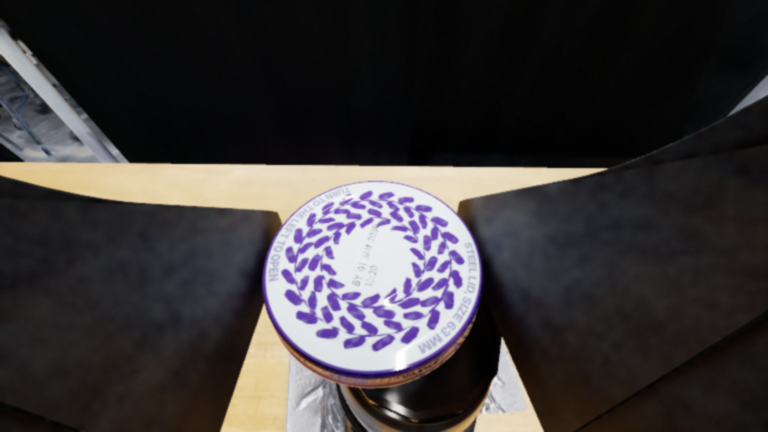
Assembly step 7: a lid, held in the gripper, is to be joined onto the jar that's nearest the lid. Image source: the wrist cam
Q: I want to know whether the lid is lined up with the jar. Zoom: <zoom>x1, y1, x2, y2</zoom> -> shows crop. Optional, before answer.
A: <zoom>250, 52, 630, 432</zoom>
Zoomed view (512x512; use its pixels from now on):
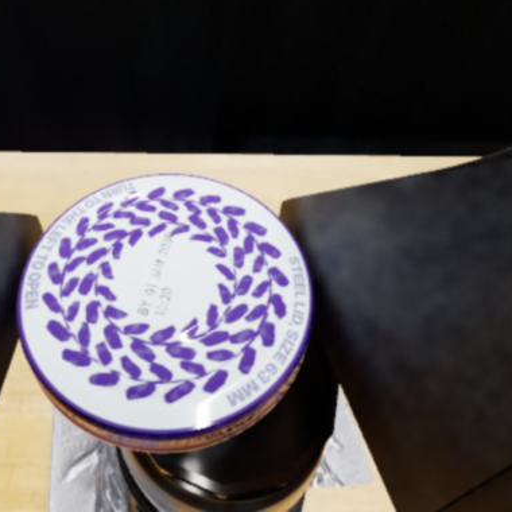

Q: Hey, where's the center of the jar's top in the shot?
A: (226, 360)

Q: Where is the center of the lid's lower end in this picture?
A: (167, 294)

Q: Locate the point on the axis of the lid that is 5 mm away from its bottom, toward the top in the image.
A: (166, 283)

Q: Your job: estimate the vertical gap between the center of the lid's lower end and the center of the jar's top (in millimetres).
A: 23

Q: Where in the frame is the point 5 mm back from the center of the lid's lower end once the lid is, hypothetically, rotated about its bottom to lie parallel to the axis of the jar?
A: (166, 283)

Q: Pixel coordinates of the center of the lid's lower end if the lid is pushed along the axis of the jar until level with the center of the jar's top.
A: (169, 332)

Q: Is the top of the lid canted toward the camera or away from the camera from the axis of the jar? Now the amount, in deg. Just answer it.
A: 0.6° away

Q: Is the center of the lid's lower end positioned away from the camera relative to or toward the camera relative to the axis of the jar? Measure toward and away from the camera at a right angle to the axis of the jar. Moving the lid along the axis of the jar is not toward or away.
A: away
